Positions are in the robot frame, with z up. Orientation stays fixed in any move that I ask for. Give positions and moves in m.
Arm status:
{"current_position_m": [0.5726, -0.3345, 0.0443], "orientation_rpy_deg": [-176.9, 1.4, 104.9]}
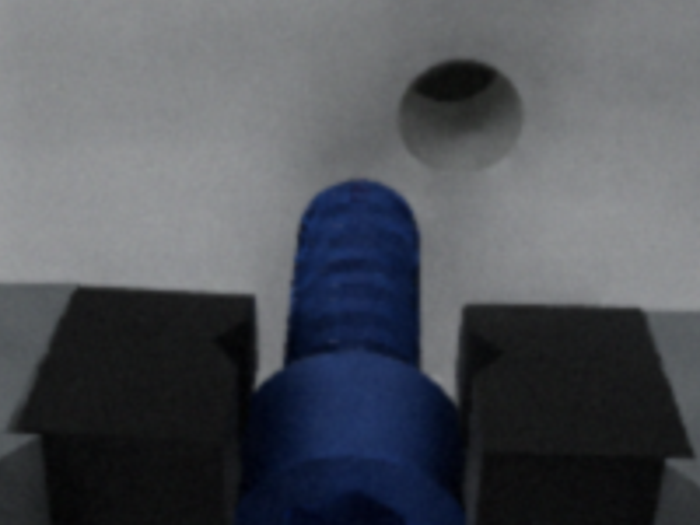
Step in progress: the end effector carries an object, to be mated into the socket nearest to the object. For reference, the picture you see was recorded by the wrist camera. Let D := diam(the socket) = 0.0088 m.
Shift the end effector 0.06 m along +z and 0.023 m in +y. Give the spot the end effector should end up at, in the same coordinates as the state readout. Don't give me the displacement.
[0.5726, -0.3115, 0.1043]
